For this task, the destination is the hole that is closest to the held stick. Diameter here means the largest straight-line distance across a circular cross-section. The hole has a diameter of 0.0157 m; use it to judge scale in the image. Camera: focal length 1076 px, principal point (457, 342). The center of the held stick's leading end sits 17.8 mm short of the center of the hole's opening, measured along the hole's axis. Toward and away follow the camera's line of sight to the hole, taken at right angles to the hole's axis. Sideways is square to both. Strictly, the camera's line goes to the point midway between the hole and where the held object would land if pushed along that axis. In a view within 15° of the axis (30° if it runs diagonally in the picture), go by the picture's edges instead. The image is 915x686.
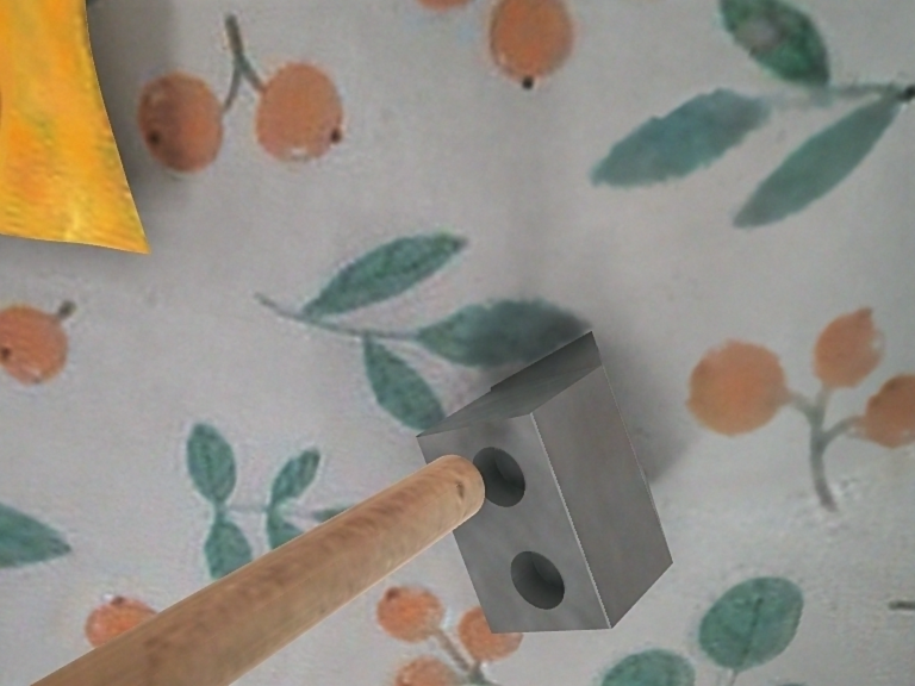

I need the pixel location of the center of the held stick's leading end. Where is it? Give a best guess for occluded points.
(457, 485)
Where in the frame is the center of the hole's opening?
(498, 477)
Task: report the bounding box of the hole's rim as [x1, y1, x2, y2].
[471, 447, 525, 506]
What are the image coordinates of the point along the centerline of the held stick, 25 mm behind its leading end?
(403, 520)
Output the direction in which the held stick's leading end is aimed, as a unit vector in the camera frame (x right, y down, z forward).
[0.44, -0.17, 0.88]
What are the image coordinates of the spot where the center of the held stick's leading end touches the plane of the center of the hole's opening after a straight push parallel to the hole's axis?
(499, 455)
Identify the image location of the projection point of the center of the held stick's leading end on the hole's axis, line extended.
(455, 507)
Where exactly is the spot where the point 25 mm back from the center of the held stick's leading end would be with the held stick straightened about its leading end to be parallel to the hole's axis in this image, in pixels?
(388, 533)
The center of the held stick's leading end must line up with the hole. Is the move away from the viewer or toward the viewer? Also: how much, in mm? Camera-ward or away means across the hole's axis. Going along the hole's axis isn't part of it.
4.5 mm away
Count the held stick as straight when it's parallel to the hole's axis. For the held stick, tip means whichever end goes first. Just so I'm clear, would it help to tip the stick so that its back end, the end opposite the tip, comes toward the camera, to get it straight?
No
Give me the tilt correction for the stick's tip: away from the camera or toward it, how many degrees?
Toward the camera, 13°
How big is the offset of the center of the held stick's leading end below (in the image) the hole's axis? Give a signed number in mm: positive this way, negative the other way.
-4.0
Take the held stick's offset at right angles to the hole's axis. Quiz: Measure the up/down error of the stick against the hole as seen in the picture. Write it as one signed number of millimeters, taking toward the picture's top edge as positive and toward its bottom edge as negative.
+4.0 mm
